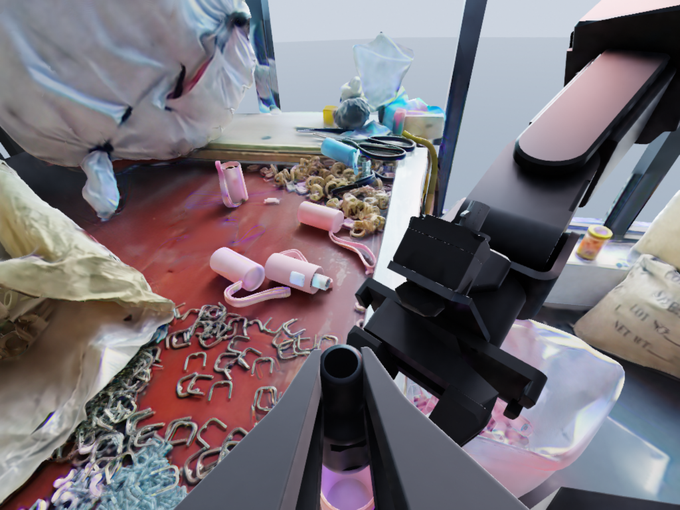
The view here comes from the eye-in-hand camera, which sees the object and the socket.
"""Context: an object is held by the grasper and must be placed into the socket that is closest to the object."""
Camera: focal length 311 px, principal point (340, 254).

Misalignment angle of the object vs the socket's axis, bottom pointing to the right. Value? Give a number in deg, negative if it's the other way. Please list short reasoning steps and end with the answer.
Bottom at (346, 436)
50 mm back along its center line: (341, 367)
If it were straight, that would be at (343, 369)
The difference has a component of 2.3 px to the left
At about 3.22 px/mm, that's 2.3 / 3.22 = 0.7 mm
Its tail end leans asin(0.7 / 50) = 1° that way, so its bottom points to the right
Final answer: +1

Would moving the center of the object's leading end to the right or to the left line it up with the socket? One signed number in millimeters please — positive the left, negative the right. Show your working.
Bottom at (346, 436), socket at (348, 473)
Gap along the axis ≈ 31.3 mm
Pushed straight in, it lands at (346, 463)
Its miss has a component of 1.0 px to the left
Scale that way ≈ 2.13 px/mm
Offset = 1.0 / 2.13 = 0.5 mm
Final answer: -0.5

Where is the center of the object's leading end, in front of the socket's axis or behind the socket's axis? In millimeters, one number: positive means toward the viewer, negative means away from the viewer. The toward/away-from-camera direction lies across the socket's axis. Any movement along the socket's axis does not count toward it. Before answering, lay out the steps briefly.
Bottom at (346, 436), socket at (348, 473)
Gap along the axis ≈ 31.3 mm
Pushed straight in, it lands at (346, 463)
Its miss has a component of 9.5 px away from the viewer
Scale that way ≈ 2.48 px/mm
Offset = 9.5 / 2.48 = 3.8 mm
Final answer: -3.8
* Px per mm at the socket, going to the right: 2.2
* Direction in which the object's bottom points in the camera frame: [0.04, 0.79, 0.62]
